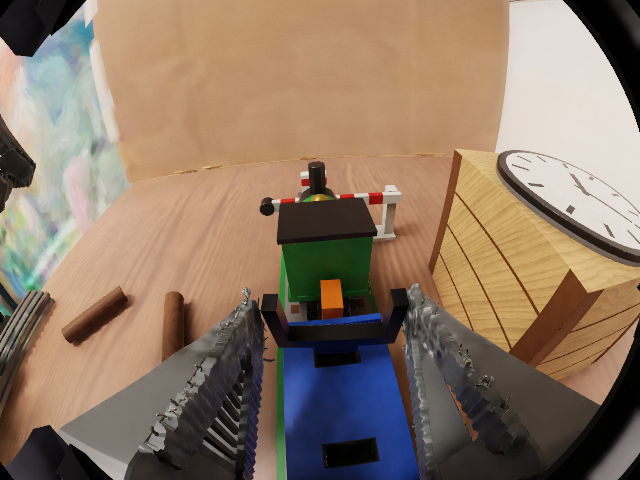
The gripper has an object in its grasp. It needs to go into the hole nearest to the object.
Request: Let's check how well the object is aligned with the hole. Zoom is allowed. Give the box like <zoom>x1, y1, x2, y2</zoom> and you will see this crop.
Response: <zoom>270, 280, 410, 420</zoom>
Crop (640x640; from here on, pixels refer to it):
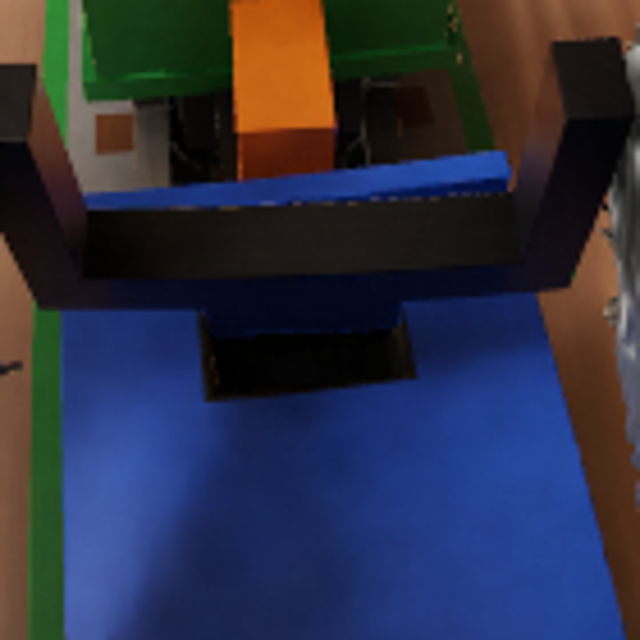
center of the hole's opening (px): (305, 346)
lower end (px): (304, 305)
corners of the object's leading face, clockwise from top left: (214, 278), (391, 271), (395, 332), (213, 339)
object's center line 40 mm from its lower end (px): (296, 114)
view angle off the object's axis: 23 degrees
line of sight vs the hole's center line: 28 degrees
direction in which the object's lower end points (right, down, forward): [0.07, 0.72, 0.70]
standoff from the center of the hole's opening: 10 mm
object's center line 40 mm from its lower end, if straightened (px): (304, 69)
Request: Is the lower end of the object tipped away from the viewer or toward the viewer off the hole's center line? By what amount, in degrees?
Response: away, 7 degrees
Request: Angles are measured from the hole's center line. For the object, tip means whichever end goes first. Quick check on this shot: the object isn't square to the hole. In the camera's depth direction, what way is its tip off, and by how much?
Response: Away from the camera, 7°
